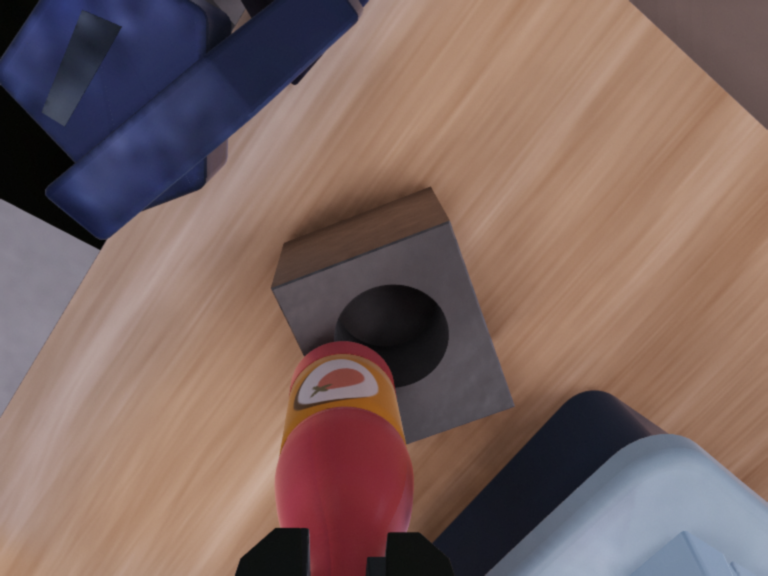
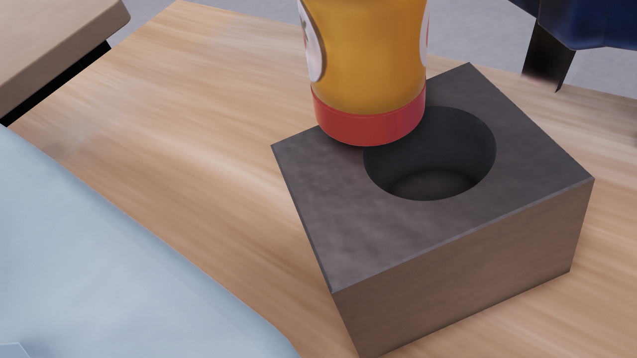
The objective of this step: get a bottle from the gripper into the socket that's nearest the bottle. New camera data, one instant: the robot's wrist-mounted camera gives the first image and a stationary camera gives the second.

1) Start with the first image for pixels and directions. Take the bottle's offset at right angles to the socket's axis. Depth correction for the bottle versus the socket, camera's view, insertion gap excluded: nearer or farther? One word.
nearer
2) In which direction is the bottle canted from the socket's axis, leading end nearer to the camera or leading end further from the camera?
further
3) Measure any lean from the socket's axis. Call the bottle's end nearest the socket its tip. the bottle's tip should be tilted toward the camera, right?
yes
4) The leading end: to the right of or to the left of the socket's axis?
left
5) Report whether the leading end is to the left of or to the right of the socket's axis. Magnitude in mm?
16.8 mm left
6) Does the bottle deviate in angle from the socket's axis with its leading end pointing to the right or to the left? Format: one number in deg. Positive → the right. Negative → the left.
-1.0
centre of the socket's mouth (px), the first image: [391, 338]
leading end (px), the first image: [342, 387]
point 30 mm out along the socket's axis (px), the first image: [399, 386]
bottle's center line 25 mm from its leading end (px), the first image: [343, 424]
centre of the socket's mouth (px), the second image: [427, 149]
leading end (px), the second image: [369, 110]
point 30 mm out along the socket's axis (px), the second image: [418, 62]
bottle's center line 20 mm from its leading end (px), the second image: [366, 55]
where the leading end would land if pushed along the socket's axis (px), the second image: [371, 119]
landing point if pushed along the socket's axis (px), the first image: [342, 381]
